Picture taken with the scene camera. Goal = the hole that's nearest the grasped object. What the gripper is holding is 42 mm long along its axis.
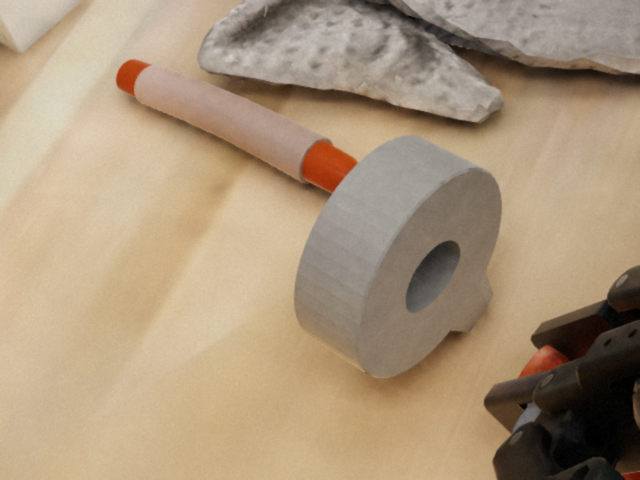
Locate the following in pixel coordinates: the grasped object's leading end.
x=528, y=372
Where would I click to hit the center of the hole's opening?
x=433, y=276
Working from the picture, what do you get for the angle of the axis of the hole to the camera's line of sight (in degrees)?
65°
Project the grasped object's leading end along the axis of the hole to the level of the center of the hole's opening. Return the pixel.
x=429, y=313
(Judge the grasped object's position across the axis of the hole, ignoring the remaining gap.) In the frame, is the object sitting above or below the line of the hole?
Below
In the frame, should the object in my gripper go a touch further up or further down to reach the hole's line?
up
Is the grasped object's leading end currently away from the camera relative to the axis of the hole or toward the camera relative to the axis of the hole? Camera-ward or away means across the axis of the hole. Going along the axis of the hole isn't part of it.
away
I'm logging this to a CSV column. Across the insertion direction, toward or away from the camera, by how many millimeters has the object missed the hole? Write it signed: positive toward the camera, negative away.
-10.4
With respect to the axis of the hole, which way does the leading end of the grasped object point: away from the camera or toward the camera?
toward
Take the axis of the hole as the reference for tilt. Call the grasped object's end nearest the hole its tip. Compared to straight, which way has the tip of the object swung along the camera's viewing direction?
Toward the camera
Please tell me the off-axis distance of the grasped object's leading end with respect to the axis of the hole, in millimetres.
14.1 mm
